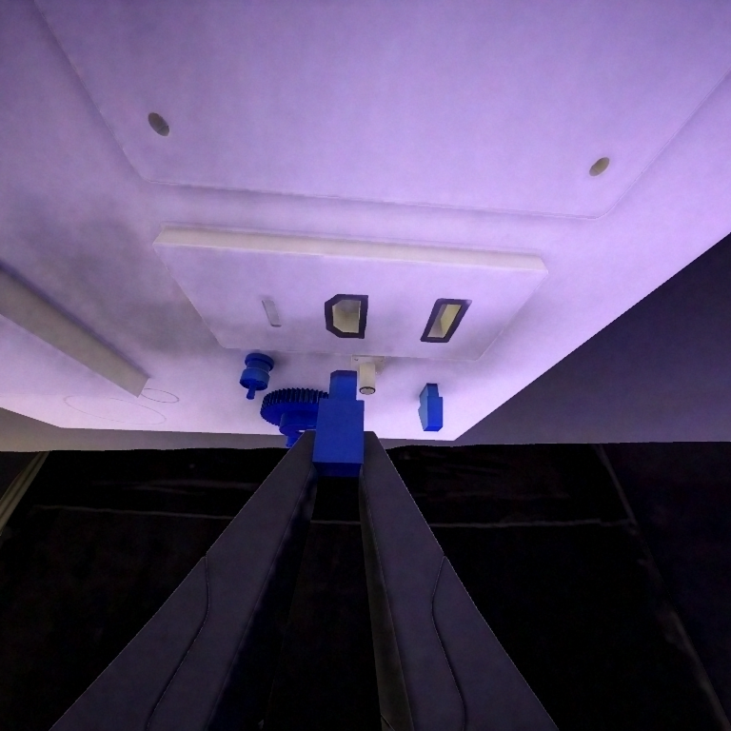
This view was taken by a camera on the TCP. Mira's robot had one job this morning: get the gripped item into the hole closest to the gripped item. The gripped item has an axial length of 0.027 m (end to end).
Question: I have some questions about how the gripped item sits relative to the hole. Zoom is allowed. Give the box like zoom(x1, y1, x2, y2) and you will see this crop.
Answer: zoom(190, 200, 490, 500)
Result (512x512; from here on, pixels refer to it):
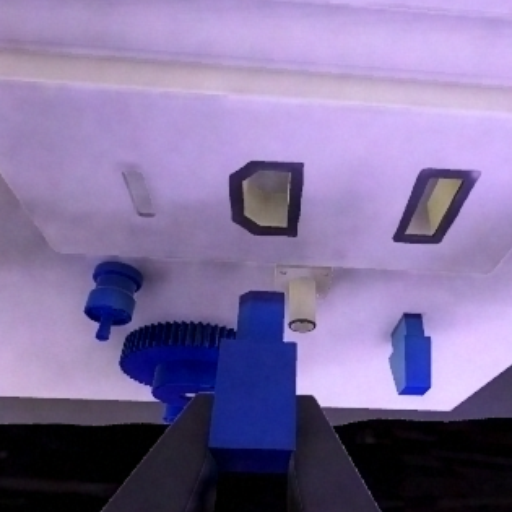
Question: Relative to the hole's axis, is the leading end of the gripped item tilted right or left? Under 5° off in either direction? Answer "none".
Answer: none
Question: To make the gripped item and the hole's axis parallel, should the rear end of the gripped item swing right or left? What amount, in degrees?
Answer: 0°
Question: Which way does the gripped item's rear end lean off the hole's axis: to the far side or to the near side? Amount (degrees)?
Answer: 0°
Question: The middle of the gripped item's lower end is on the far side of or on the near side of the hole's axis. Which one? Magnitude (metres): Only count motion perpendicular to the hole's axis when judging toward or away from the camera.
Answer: far side, 0.0020 m
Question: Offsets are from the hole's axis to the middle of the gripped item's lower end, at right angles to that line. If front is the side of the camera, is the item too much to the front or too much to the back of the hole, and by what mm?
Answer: Too much to the back, 2.0 mm.
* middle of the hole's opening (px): (265, 202)
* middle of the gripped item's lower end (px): (261, 312)
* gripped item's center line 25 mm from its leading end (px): (252, 451)
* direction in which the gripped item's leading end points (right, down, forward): [0.01, -0.85, 0.53]
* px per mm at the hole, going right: 4.6
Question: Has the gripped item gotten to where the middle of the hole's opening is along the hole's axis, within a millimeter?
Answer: no
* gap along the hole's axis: 0.0264 m
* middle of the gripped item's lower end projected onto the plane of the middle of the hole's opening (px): (268, 208)
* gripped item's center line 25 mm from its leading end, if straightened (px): (252, 451)
